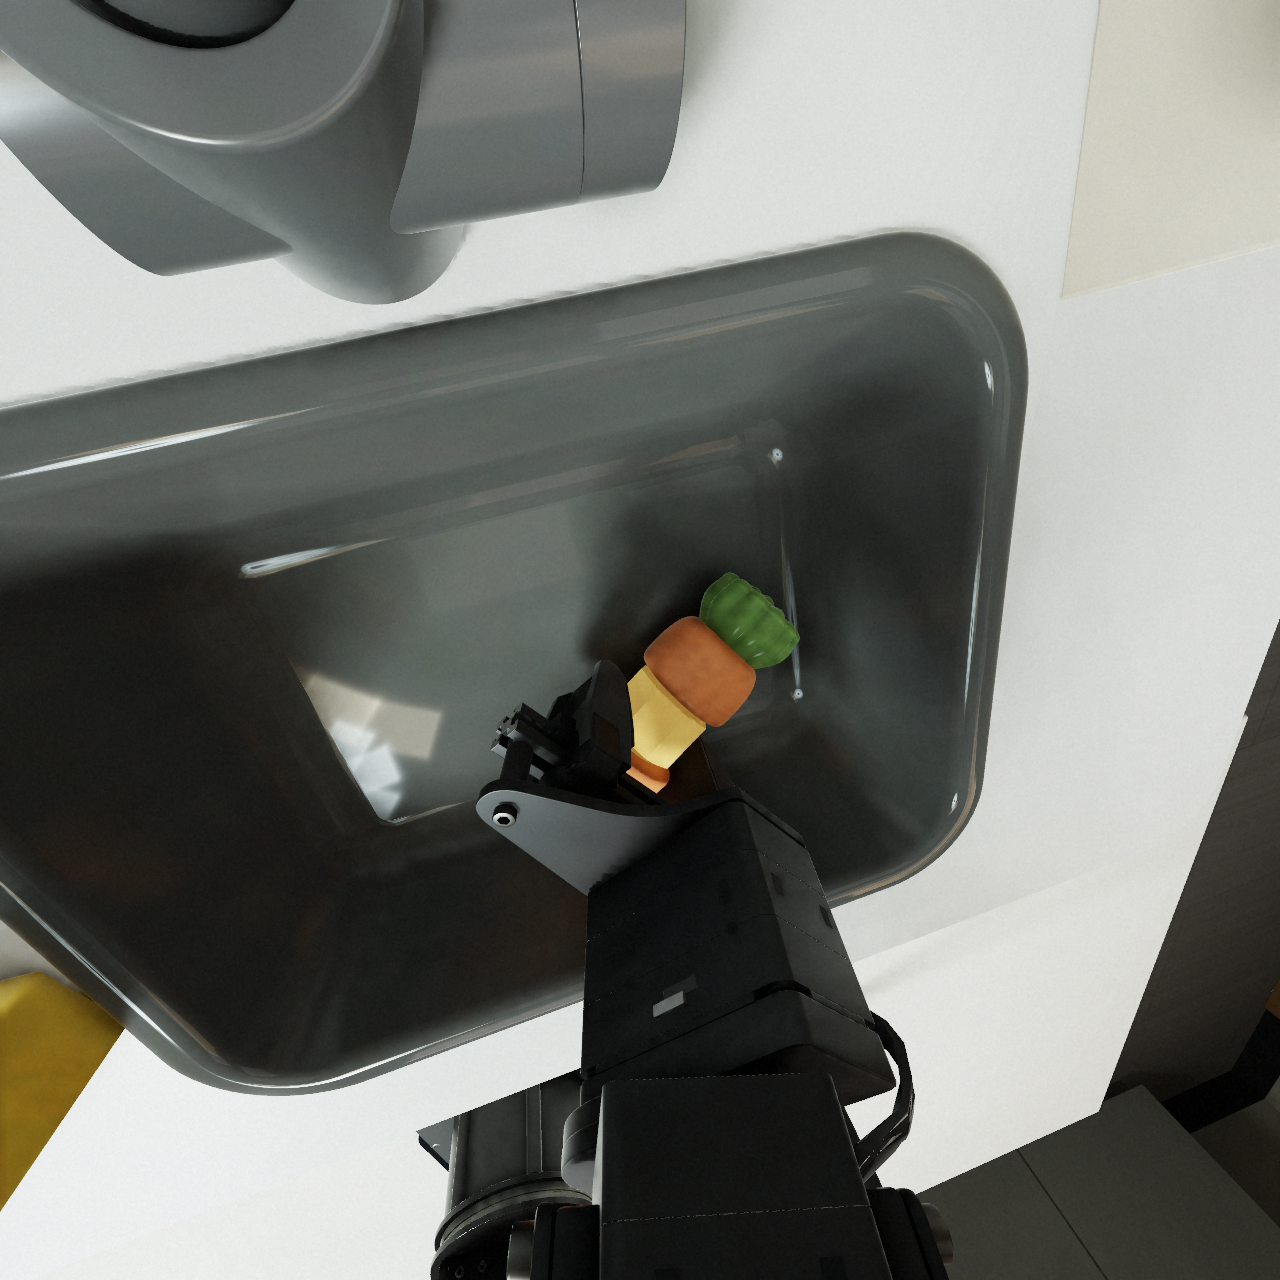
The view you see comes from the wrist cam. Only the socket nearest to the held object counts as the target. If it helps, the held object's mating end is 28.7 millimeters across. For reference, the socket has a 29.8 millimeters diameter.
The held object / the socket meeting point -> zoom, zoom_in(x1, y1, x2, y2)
zoom_in(600, 630, 740, 770)
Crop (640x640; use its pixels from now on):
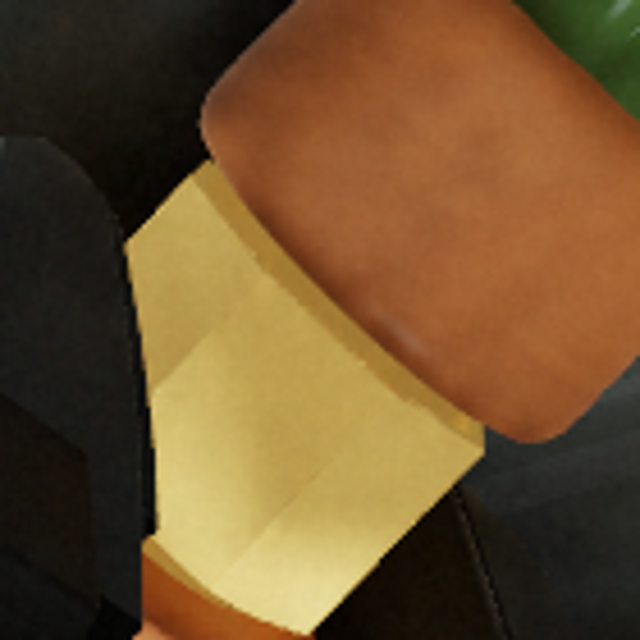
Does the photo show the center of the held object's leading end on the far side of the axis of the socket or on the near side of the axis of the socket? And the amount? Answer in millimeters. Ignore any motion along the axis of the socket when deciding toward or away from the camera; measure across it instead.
Hard to tell from this view: somewhere between 4.0 mm to the near side and 6.0 mm to the far side. I'd look again from closer, or from another side.
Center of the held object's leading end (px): [341, 298]
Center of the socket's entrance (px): [362, 281]
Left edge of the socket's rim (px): [215, 140]
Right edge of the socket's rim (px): [512, 425]
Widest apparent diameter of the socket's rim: 410 px
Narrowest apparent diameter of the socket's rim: 63 px
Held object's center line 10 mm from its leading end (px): [250, 395]
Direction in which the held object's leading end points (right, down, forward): [0.67, -0.74, -0.12]
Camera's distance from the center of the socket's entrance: 16.8 cm
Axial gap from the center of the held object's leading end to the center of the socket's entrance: 1.7 mm
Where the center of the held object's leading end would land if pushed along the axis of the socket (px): [356, 282]
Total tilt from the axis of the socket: 1 degree
